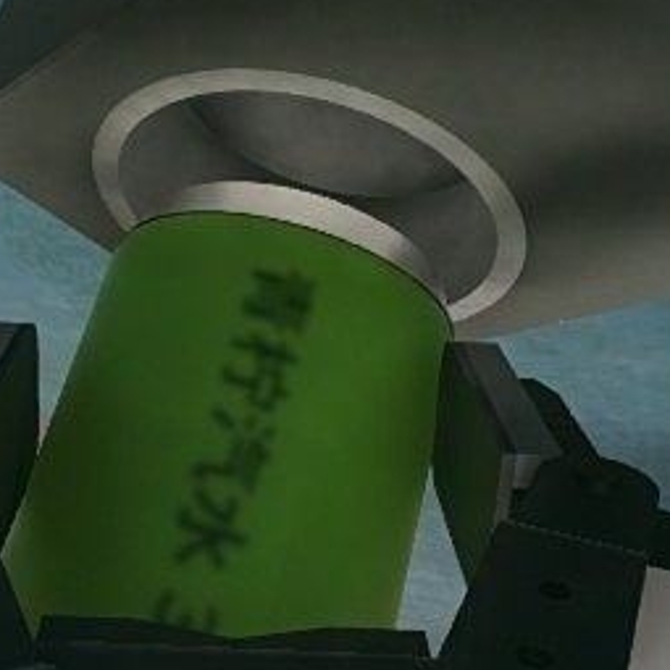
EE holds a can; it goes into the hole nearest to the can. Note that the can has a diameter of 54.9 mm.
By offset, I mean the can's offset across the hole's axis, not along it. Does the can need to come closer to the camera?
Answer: Yes.
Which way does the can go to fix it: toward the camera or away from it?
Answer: Toward the camera, 10 mm.
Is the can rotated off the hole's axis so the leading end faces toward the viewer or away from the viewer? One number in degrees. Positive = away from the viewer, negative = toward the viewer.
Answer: -4
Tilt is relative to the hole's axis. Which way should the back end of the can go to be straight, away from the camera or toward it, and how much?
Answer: Toward the camera, 4 degrees.
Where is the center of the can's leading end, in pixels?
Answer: (292, 267)
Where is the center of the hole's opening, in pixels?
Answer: (302, 220)
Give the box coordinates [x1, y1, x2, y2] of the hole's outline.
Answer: [117, 90, 497, 320]
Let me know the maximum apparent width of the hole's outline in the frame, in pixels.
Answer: 390
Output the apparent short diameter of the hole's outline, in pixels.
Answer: 211
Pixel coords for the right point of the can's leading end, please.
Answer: (442, 310)
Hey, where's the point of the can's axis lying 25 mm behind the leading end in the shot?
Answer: (251, 410)
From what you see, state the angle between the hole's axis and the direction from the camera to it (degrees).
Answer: 58
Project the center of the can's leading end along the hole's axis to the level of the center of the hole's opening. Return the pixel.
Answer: (296, 254)
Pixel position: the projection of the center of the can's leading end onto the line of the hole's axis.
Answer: (298, 233)
